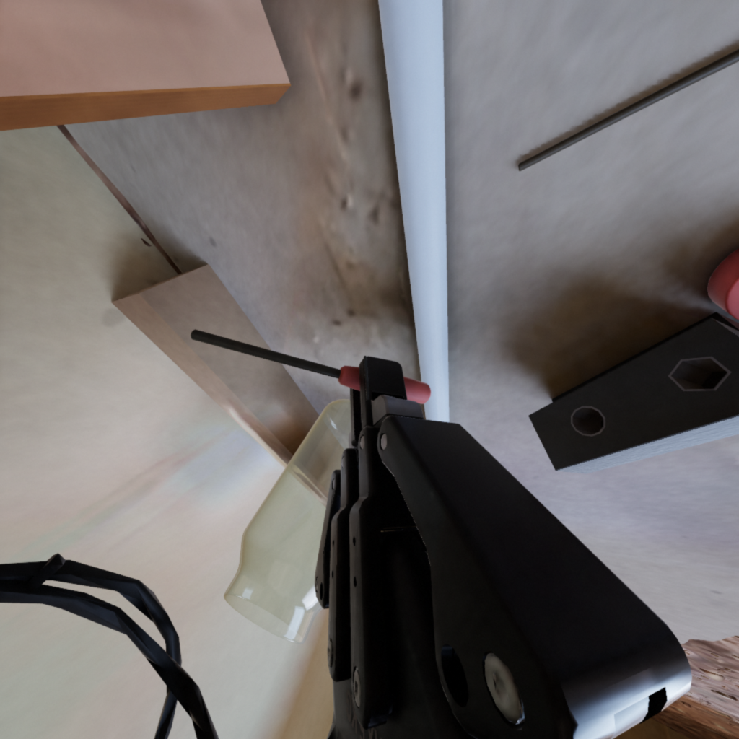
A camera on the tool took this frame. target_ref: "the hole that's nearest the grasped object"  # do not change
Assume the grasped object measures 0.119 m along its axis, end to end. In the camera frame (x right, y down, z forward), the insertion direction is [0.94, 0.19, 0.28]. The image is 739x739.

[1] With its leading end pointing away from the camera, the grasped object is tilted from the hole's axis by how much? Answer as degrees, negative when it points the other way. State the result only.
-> -1
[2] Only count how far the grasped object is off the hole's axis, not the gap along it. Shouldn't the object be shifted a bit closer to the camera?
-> Yes
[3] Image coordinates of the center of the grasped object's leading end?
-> (427, 394)
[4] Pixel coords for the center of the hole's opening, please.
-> (587, 420)
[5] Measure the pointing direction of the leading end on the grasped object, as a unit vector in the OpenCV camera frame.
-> [0.93, 0.25, 0.26]
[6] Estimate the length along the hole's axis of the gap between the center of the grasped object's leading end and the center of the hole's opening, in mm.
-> 115 mm
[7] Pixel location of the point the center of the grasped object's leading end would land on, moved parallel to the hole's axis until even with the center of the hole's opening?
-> (568, 420)
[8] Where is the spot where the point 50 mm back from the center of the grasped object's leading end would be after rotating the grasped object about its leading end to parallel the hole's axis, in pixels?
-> (341, 378)
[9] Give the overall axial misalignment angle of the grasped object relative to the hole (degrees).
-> 3°
